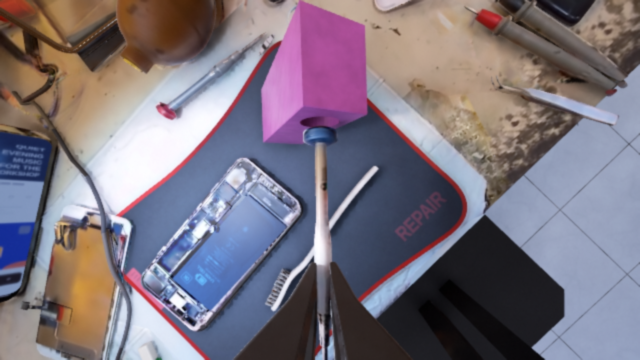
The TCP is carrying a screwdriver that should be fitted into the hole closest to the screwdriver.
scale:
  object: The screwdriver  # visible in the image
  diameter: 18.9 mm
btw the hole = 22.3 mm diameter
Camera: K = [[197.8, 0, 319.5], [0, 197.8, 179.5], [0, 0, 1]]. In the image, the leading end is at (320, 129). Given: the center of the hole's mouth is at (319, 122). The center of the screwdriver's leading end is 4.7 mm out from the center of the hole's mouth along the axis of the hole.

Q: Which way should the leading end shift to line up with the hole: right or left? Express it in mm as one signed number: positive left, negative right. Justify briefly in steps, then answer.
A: Leading end at (320, 129), hole at (319, 122)
Gap along the axis ≈ 4.7 mm
Pushed straight in, it lands at (320, 120)
Its miss has a component of 0.4 px right
Scale that way ≈ 1.8 px/mm
Offset = 0.4 / 1.8 = 0.2 mm
So: 0.2
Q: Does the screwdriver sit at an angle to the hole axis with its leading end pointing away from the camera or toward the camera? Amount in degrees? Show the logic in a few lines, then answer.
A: If it were straight, the screwdriver would be seen about 77° from end-on
It's seen about 69° from end-on
Its rear end leans 77 - 69 = 8° toward the camera, so its leading end points away from the camera
So: Away, 8 degrees
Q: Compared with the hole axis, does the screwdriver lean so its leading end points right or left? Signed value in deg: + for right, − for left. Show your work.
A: Leading end at (320, 129)
50 mm back along its center line: (321, 222)
If it were straight, that would be at (323, 220)
The difference has a component of 1.5 px left
At about 1.87 px/mm, that's 1.5 / 1.87 = 0.8 mm
Its rear end leans asin(0.8 / 50) = 1° that way, so its leading end points right
So: 1
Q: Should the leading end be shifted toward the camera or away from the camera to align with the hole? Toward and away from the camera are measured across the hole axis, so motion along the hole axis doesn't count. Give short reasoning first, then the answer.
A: Leading end at (320, 129), hole at (319, 122)
Gap along the axis ≈ 4.7 mm
Pushed straight in, it lands at (320, 120)
Its miss has a component of 1.6 px toward the camera
Scale that way ≈ 0.5 px/mm
Offset = 1.6 / 0.5 = 3.2 mm
So: Away
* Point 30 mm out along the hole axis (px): (321, 175)
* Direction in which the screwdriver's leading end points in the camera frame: [-0.01, -0.99, 0.11]
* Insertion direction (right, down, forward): [-0.03, -1.00, -0.02]
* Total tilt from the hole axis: 7 degrees
